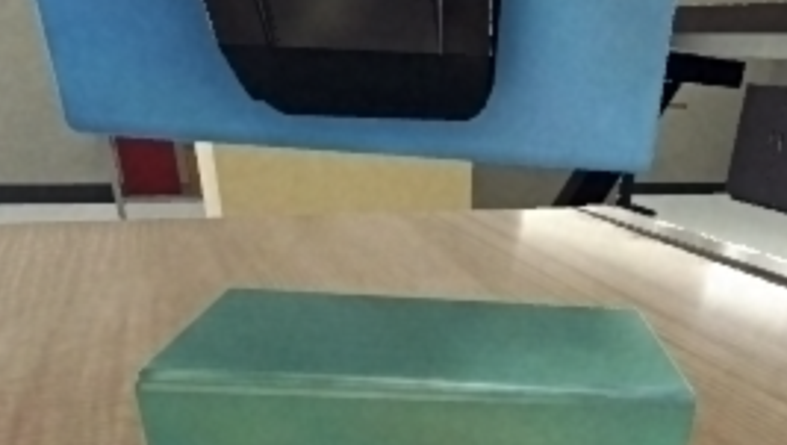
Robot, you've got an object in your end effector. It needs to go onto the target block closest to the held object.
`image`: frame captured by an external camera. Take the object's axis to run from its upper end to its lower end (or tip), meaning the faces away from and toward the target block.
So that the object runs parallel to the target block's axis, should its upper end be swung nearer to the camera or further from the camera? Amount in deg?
0°
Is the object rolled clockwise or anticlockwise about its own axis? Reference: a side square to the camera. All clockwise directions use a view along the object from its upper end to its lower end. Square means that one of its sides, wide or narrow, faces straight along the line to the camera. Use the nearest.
clockwise
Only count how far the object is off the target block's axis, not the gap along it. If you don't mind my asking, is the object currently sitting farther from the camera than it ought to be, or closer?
farther
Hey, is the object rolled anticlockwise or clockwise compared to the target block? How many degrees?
0°
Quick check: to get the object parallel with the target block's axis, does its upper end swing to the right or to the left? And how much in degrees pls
0°
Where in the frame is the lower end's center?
(388,141)
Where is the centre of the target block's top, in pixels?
(436,333)
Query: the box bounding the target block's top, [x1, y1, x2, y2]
[120, 284, 703, 395]
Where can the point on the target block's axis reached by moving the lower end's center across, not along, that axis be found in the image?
(437,156)
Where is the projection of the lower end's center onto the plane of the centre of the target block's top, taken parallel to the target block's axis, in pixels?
(392,301)
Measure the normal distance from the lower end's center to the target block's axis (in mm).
13.2 mm
